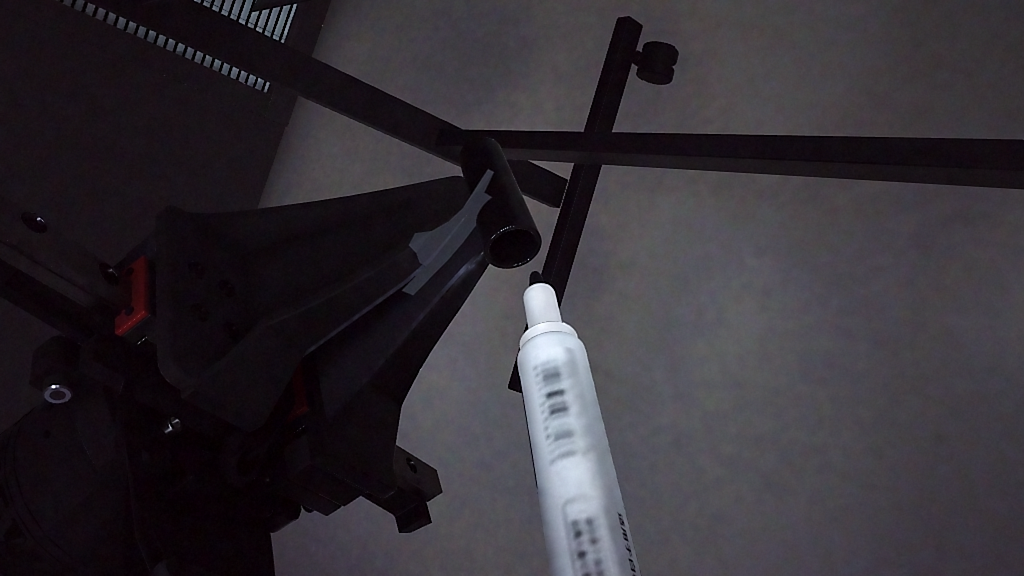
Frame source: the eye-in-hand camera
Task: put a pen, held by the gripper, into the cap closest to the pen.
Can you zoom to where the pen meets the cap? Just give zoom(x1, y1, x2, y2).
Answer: zoom(440, 200, 620, 380)
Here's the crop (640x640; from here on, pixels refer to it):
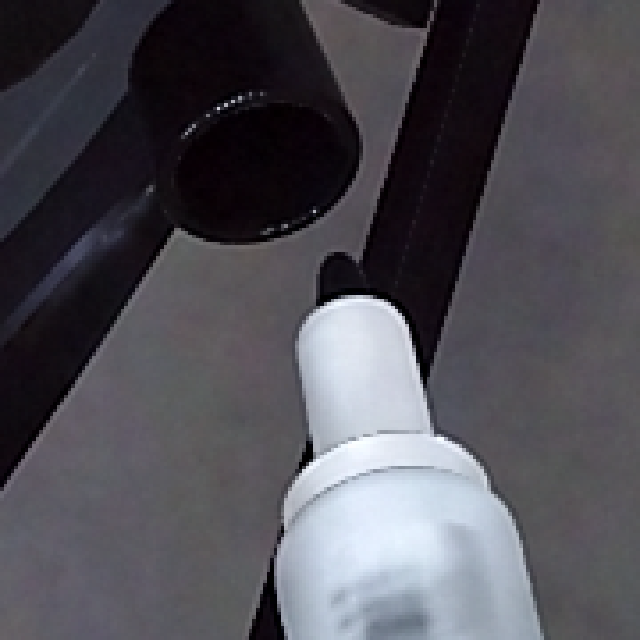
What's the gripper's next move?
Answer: Swing the pen's tail end 6° right and 6° to the far side, pivoting on its leading end. Move the pen 2.7 mm left and 2.8 mm to the near side. Then slide it straight in.
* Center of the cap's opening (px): [260, 171]
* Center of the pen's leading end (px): [336, 258]
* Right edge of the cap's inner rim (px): [343, 140]
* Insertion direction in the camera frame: [-0.25, -0.71, 0.66]
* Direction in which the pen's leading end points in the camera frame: [-0.12, -0.68, 0.73]
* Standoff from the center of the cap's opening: 7.2 mm
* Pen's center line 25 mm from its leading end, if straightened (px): [444, 543]
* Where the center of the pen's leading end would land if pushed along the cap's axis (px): [308, 184]
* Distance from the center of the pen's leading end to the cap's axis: 3.9 mm
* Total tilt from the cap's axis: 9°
